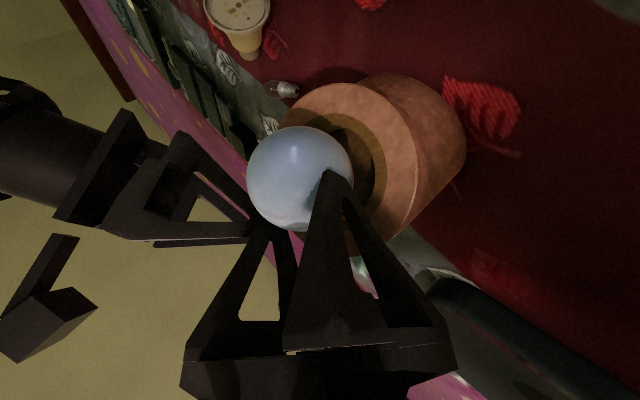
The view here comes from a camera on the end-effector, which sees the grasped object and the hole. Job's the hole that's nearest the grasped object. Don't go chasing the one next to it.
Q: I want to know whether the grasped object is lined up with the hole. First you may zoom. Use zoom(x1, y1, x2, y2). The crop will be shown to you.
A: zoom(250, 80, 420, 250)
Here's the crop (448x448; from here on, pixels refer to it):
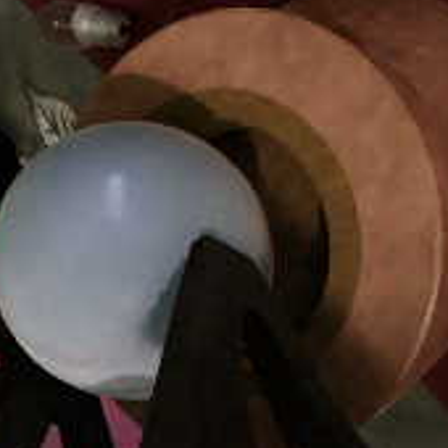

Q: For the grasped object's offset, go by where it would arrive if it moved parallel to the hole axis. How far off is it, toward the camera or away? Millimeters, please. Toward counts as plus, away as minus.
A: -6 mm

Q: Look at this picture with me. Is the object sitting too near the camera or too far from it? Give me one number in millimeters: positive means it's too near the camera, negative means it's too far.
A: -6 mm

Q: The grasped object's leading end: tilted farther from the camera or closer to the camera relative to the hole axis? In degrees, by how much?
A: Closer, 0.3 deg

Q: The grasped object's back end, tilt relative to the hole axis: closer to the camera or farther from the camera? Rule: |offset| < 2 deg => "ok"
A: ok

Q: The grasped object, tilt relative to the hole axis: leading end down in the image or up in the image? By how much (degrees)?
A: Up, 1.4 deg

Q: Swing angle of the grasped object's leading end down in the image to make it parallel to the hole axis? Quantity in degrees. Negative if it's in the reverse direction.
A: 1.4

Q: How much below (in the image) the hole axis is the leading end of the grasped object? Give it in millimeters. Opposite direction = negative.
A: 1
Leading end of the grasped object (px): [166, 257]
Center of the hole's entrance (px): [208, 248]
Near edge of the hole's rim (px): [329, 236]
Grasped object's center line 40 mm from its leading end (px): [38, 275]
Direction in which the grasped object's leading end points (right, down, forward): [0.58, -0.16, 0.80]
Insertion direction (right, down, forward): [0.58, -0.13, 0.81]
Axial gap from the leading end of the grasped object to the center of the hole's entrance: 10 mm
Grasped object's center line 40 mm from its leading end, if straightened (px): [38, 270]
